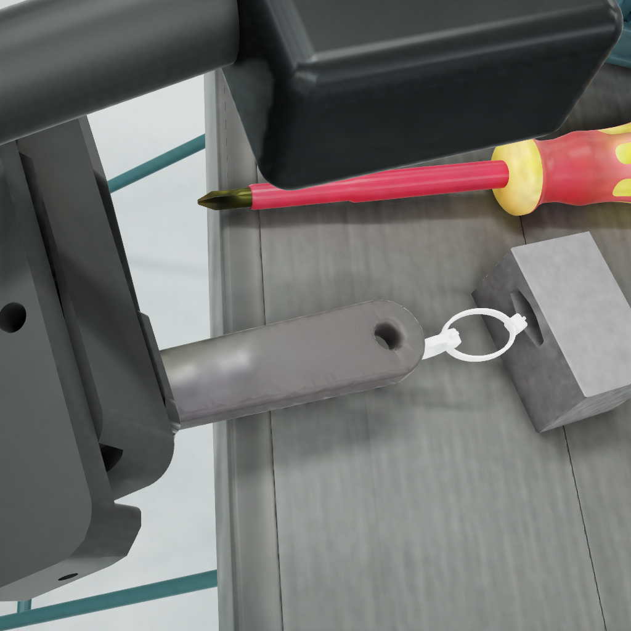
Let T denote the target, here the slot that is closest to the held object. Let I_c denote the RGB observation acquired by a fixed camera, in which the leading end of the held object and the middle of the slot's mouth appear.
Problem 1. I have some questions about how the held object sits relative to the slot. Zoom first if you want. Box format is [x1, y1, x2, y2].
[360, 180, 600, 420]
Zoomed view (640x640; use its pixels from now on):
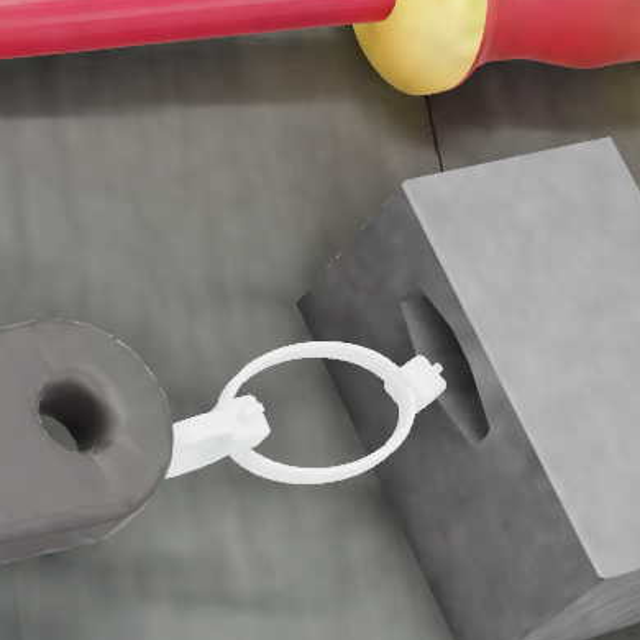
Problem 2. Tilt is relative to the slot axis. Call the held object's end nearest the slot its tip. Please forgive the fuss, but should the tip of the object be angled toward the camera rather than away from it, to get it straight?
Yes
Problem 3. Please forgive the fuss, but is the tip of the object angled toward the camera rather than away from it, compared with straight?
No
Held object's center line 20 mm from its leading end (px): (289, 417)
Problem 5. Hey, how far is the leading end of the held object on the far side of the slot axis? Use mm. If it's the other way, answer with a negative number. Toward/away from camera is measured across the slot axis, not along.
1
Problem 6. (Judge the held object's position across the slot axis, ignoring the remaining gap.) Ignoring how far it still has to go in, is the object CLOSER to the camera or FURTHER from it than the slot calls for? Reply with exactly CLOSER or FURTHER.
FURTHER
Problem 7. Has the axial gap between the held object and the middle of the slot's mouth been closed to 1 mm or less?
Yes
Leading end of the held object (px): (441, 380)
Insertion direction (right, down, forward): [0.89, -0.20, 0.41]
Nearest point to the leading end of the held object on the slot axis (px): (443, 365)
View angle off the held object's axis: 52 degrees
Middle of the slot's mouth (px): (444, 365)
